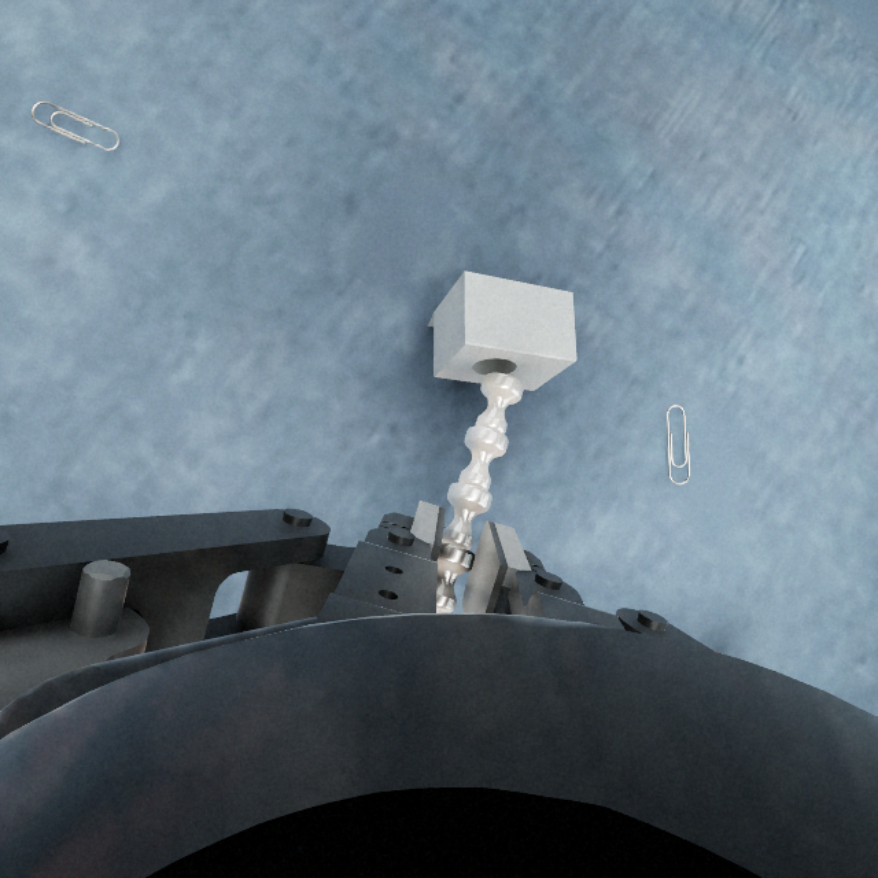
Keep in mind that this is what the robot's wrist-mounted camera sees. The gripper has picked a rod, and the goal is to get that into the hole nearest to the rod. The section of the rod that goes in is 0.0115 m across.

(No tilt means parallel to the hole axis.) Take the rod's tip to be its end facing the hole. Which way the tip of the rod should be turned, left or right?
It should be turned to the left.

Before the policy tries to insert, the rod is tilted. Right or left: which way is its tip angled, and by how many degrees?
Right, 16.2 degrees

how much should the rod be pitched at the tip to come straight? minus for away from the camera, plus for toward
+2.8°

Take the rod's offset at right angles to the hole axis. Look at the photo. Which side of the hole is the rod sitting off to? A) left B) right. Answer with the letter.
B

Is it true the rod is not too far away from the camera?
No
